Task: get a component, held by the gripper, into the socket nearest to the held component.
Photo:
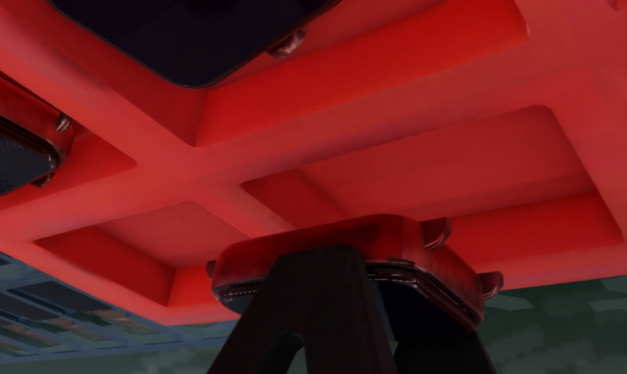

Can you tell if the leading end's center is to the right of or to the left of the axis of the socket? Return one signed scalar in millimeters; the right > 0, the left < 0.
-16.0

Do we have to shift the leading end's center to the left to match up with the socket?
No

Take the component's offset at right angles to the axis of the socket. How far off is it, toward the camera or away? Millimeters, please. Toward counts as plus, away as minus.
+12.7 mm

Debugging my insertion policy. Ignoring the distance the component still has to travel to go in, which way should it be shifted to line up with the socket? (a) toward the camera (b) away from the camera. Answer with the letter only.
b

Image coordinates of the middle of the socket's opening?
[432, 215]

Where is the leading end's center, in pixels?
[349, 253]

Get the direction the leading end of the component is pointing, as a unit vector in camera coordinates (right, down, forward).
[0.12, -0.86, 0.49]

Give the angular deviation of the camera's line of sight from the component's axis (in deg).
66 deg

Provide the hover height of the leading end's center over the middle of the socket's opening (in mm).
16.1 mm

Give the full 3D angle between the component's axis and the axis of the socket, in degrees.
0 deg
